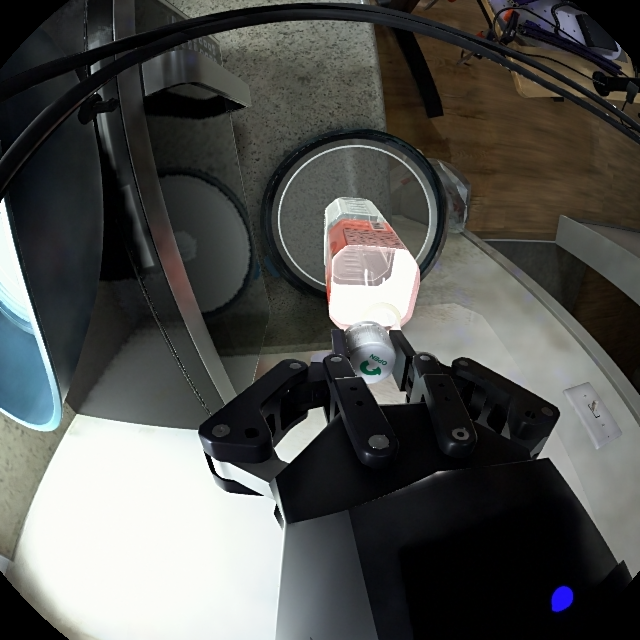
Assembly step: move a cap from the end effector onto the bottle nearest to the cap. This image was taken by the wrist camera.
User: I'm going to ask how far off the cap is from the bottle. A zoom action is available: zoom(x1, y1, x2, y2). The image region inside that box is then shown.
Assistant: zoom(290, 280, 450, 440)
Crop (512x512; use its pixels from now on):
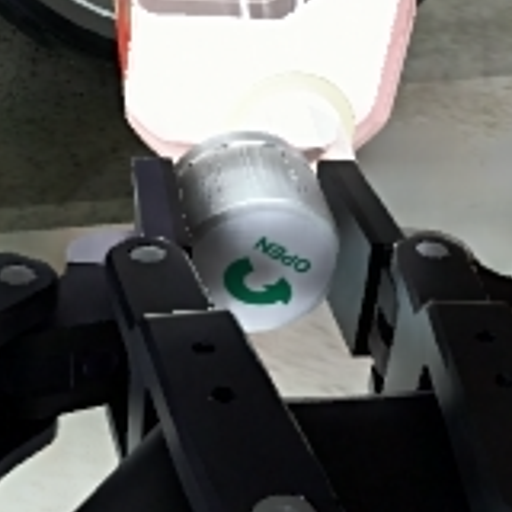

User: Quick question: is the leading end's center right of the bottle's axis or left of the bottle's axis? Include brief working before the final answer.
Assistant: Leading end at (237, 199), bottle at (306, 188)
Gap along the axis ≈ 16.3 mm
Pushed straight on, it lands at (228, 149)
Its miss has a component of 67.4 px left
Scale that way ≈ 4.65 px/mm
Offset = 67.4 / 4.65 = 14.5 mm
Final answer: Left

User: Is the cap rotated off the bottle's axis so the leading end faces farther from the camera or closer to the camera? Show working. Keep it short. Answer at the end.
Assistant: If it were straight, the cap would be seen about 40° from end-on
It's seen about 34° from end-on
Its tail end leans 40 - 34 = 6° closer to the camera, so its leading end points farther from the camera
Final answer: Farther

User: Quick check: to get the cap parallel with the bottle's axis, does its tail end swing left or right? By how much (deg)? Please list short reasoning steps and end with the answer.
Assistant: Leading end at (237, 199)
20 mm back along its center line: (253, 261)
If it were straight, that would be at (249, 270)
The difference has a component of 5.4 px right
At about 5.62 px/mm, that's 5.4 / 5.62 = 1.0 mm
Its tail end leans asin(1.0 / 20) = 3° that way, so its leading end points left
Final answer: Left, 3 deg

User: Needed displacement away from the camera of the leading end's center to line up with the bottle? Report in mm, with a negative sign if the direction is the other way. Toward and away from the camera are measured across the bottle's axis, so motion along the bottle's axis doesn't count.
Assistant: 15.3
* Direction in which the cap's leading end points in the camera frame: [0.00, -0.48, 0.88]
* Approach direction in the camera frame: [0.01, -0.57, 0.82]
